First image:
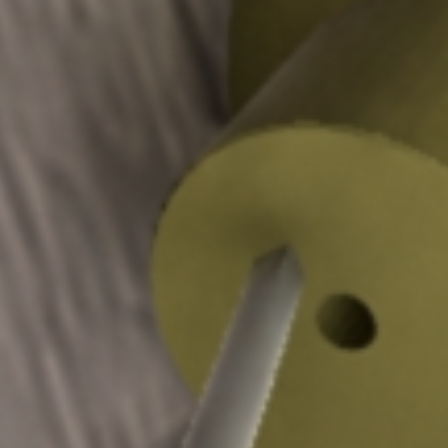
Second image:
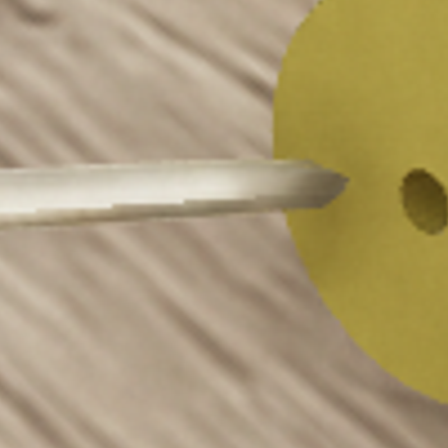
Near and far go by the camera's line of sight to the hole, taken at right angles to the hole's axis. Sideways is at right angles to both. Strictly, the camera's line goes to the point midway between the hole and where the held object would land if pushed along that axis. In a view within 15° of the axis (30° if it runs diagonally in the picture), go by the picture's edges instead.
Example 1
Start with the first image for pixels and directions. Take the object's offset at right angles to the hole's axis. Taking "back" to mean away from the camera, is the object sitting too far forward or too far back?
too far forward
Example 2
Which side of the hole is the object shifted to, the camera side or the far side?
The camera side, 3.7 mm.
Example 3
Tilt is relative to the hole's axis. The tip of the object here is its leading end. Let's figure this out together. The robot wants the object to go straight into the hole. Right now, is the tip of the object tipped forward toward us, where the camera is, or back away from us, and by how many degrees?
Back away from us, 15.6 degrees.
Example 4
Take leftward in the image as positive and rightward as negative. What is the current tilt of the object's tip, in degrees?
9.1°
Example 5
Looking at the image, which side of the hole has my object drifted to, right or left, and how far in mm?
Left, 8.4 mm
